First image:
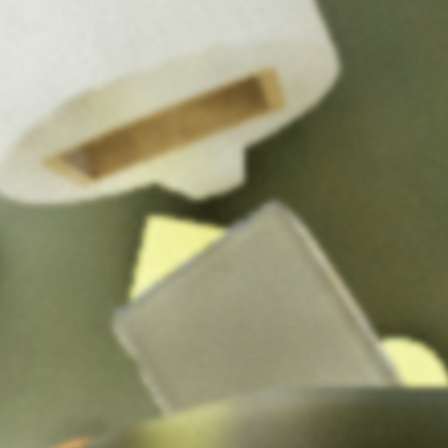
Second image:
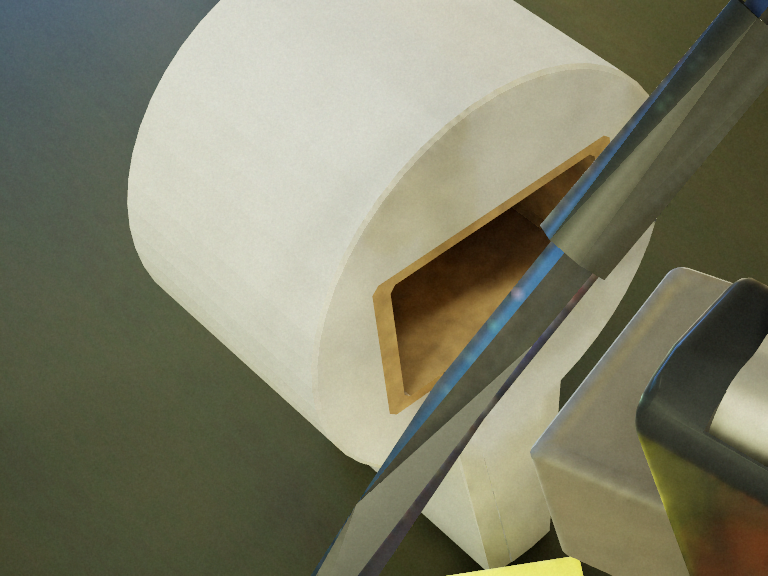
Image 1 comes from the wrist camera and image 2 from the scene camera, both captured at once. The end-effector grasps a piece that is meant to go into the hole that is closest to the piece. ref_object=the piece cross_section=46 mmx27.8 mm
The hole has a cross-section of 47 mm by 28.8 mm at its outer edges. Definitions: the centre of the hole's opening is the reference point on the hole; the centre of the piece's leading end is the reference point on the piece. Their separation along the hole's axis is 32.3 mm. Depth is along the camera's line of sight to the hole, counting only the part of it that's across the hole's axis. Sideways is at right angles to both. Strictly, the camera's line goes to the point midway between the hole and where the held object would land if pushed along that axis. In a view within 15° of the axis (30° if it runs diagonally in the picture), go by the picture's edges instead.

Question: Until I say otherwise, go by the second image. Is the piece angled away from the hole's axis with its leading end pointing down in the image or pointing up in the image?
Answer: down

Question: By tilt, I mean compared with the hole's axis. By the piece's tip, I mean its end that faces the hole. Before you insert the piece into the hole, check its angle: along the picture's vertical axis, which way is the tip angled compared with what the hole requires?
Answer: Down

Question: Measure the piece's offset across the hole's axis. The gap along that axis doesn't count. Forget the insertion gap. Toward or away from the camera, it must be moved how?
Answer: Toward the camera

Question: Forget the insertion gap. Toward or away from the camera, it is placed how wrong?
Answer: Too far away from the camera

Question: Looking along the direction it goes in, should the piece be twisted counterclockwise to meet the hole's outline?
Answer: No.

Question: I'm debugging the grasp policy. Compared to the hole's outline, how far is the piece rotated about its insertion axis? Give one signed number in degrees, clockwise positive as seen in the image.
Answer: -6°
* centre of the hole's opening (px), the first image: (169, 130)
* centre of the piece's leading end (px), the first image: (207, 265)
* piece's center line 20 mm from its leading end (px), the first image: (252, 337)
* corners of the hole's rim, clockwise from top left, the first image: (56, 157), (259, 74), (271, 110), (95, 180)
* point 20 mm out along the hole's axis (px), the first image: (197, 209)
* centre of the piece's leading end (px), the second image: (615, 406)
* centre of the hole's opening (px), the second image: (499, 275)
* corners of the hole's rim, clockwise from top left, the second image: (389, 288), (594, 151), (598, 264), (405, 399)
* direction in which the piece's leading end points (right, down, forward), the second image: [-0.77, -0.29, 0.57]
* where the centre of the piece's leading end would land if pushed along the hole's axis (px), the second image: (489, 306)
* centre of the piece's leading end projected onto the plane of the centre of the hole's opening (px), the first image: (163, 141)
